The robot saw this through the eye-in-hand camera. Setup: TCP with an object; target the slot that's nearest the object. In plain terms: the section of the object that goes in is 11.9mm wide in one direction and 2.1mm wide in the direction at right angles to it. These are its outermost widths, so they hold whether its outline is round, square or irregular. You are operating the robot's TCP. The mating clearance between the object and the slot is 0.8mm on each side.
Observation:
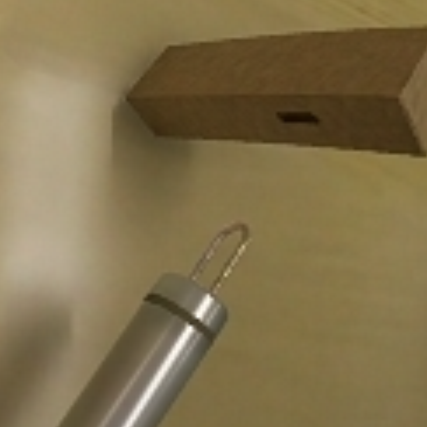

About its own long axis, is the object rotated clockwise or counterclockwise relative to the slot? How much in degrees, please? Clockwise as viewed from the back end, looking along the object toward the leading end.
Can't tell exactly from this view: somewhere between 8° clockwise and 24° counterclockwise. A closer look or another angle would help.

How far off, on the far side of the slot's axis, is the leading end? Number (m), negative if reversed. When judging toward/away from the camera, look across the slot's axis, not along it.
0.006

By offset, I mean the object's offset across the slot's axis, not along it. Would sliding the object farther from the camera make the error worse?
Yes

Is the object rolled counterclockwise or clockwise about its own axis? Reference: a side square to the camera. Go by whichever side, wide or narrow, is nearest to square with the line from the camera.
clockwise

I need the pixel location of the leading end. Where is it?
(242, 223)

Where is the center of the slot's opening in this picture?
(298, 118)

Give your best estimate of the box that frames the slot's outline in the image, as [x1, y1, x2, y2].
[276, 112, 320, 124]

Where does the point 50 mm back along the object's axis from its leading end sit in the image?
(127, 397)

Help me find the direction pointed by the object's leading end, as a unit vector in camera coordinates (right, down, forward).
[0.56, -0.81, 0.16]

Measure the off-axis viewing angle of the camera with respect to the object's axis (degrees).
70°

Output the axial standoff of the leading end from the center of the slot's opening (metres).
0.030 m

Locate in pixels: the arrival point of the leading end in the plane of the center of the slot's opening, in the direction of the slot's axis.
(301, 136)

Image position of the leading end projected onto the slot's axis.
(237, 206)
